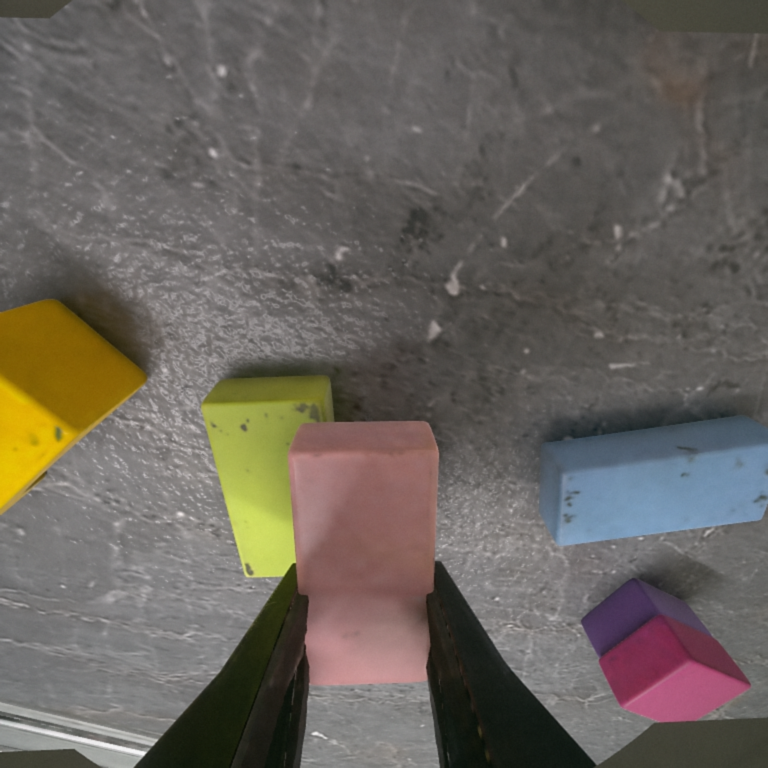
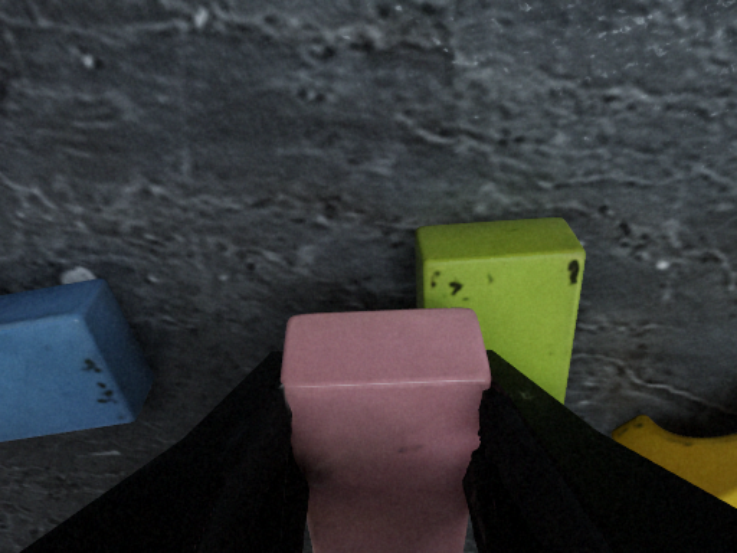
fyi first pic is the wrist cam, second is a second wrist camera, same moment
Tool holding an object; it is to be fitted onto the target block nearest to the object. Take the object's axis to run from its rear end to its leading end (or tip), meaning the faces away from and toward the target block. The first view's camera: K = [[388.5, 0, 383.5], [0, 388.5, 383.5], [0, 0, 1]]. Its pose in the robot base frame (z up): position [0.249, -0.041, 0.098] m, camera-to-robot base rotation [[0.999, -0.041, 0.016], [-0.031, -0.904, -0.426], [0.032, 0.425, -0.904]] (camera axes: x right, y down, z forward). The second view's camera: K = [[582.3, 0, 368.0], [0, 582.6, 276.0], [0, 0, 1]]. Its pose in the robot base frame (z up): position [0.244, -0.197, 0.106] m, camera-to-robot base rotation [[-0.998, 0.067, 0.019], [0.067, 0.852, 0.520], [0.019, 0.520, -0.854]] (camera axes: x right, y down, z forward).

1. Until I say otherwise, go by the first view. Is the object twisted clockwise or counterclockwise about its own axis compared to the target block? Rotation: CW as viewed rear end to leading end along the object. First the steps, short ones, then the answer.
Across its leading end, its midline runs from (306, 534) to (425, 532)
Matched to the target block, that would run from (307, 536) to (425, 530)
So it's rolled about 2° clockwise
Answer: clockwise
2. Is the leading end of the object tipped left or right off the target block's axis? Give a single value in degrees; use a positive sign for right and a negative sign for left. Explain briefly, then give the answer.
Leading end at (366, 533)
10 mm back along its center line: (365, 562)
If it were straight, that would be at (366, 568)
The difference has a component of 1.4 px left
At about 4.43 px/mm, that's 1.4 / 4.43 = 0.3 mm
Its rear end leans asin(0.3 / 10) = 2° that way, so its leading end points right
Answer: 2
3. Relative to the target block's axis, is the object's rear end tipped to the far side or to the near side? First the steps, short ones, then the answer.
If it were straight, the object would be seen about 46° from end-on
It's seen about 38° from end-on
Its rear end leans 46 - 38 = 8° to the near side, so its leading end points to the far side
Answer: near side
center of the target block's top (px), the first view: (278, 500)
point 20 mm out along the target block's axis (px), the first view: (259, 562)
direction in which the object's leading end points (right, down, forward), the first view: [-0.03, -0.29, 0.96]
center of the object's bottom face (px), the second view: (384, 424)
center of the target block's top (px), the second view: (497, 384)
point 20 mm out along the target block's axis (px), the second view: (521, 461)
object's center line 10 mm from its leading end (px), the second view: (386, 472)
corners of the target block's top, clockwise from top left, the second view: (421, 261), (590, 250), (555, 479), (426, 486)
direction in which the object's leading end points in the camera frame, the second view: [-0.03, -0.64, 0.77]
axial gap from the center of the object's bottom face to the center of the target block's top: 11.1 mm
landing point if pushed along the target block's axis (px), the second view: (381, 384)
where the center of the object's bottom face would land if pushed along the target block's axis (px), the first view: (366, 502)
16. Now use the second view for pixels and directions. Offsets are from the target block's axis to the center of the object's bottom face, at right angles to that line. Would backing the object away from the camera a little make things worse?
No
